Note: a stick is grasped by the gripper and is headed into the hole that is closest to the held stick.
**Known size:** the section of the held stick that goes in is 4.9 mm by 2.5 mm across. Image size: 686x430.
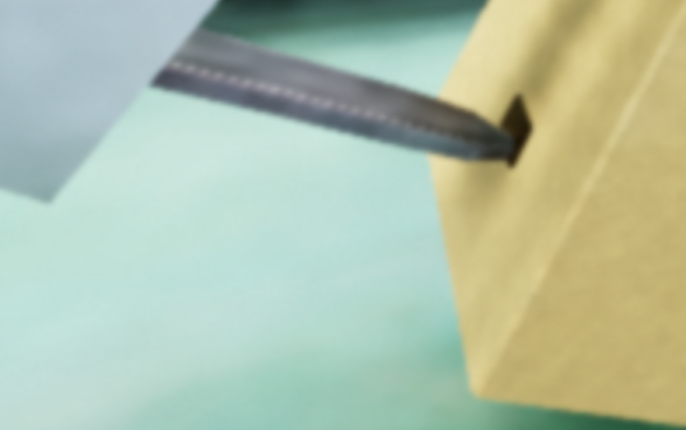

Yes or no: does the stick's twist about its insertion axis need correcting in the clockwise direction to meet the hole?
No

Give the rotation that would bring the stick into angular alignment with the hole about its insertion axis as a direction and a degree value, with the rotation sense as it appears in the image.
anticlockwise 14 deg

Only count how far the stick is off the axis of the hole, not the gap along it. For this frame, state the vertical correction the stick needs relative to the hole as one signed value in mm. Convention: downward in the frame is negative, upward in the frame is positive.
+1.5 mm
